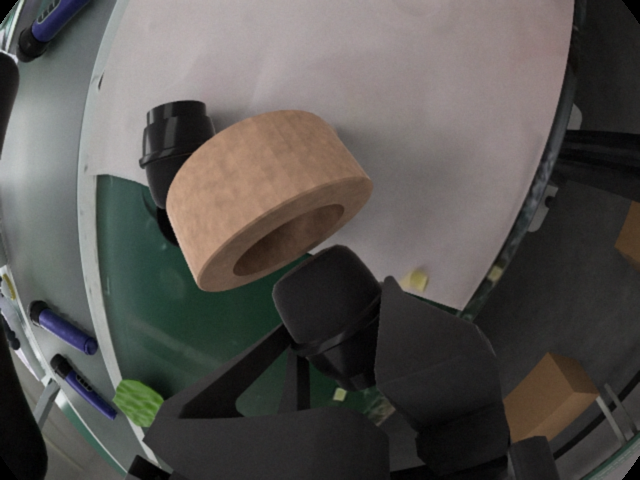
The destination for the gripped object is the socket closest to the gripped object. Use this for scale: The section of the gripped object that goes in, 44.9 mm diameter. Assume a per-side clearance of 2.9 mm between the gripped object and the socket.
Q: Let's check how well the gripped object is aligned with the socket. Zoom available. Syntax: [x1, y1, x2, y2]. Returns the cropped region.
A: [130, 150, 440, 460]
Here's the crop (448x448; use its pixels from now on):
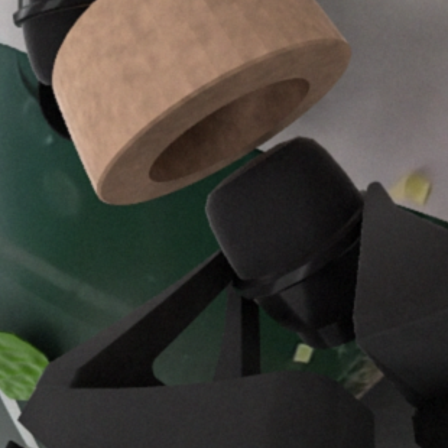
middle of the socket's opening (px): [231, 134]
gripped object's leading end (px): [249, 160]
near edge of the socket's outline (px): [216, 109]
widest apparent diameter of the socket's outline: 186 px
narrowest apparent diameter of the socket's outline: 46 px
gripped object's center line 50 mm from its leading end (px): [336, 289]
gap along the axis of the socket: 6.7 mm
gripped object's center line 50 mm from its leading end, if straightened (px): [336, 298]
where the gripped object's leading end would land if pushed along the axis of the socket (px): [238, 141]

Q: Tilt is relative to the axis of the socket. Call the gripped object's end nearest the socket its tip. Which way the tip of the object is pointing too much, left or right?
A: It points too much to the left.

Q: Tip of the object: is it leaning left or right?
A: Left.

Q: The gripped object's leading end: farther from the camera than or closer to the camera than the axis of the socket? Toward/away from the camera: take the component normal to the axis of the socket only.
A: farther

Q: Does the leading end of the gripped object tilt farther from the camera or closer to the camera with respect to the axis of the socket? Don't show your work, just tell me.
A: closer

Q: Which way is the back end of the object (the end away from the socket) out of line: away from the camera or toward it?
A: Away from the camera
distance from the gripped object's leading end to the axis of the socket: 13.1 mm
